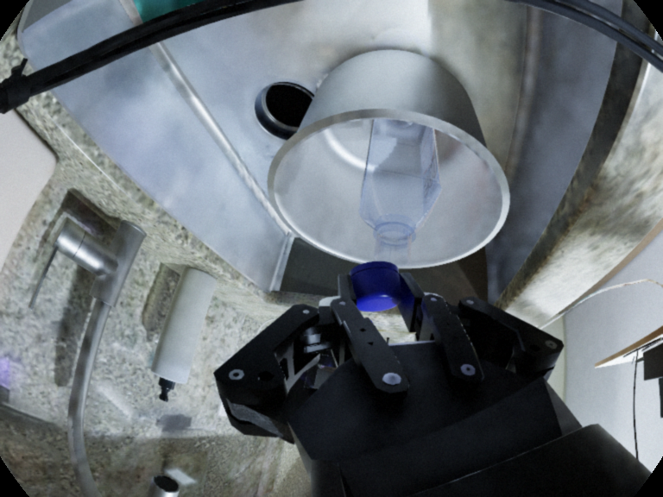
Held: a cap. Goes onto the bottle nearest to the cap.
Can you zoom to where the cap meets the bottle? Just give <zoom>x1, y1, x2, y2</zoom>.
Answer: <zoom>320, 190, 450, 320</zoom>
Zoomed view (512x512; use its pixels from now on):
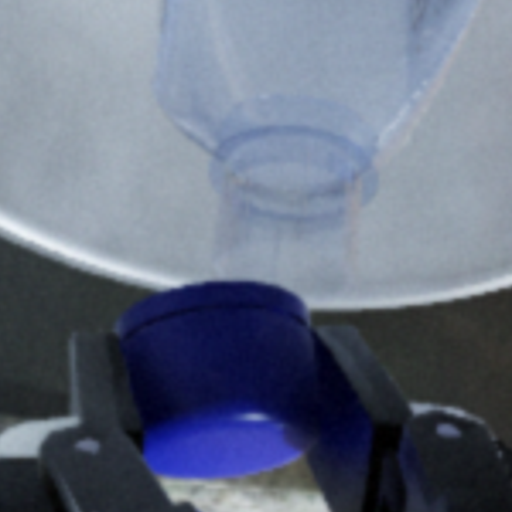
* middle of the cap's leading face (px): [211, 326]
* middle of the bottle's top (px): [284, 274]
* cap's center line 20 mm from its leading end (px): [223, 442]
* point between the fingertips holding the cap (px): [211, 379]
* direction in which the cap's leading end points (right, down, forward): [-0.03, -0.86, 0.51]
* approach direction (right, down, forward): [0.19, -0.87, 0.46]
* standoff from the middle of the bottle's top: 16.1 mm
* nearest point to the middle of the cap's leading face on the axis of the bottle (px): [275, 358]
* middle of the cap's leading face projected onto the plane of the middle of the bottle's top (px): [223, 239]

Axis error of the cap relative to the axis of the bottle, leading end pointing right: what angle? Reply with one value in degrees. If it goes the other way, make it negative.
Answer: -13

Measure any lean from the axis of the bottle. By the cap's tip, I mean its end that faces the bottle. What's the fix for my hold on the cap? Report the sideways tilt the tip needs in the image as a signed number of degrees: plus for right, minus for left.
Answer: 13°

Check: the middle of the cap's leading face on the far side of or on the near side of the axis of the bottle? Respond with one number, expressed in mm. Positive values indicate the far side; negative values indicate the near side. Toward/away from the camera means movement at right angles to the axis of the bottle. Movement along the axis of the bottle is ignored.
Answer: -10.6

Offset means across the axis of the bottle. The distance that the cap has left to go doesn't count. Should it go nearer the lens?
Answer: No
